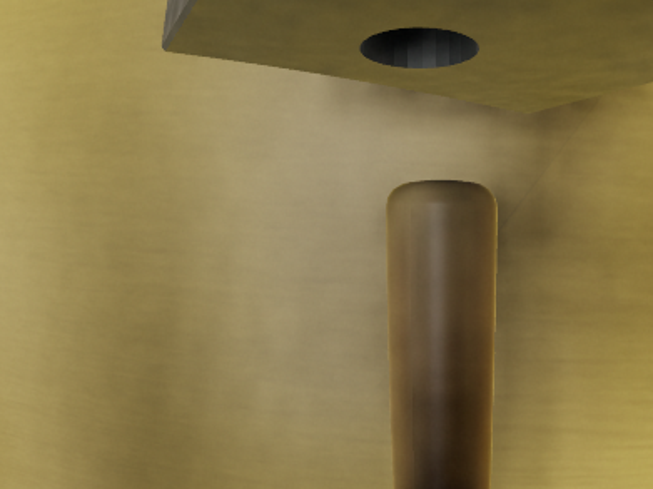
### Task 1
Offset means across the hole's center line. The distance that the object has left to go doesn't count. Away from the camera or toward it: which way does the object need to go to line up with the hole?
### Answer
toward

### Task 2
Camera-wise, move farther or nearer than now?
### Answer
Nearer

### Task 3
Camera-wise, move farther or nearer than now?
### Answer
Nearer

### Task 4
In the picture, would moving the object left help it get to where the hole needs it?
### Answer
Yes

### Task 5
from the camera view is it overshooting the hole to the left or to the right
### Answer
to the right

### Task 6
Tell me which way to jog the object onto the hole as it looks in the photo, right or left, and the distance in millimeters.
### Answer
Left, 2.4 millimeters
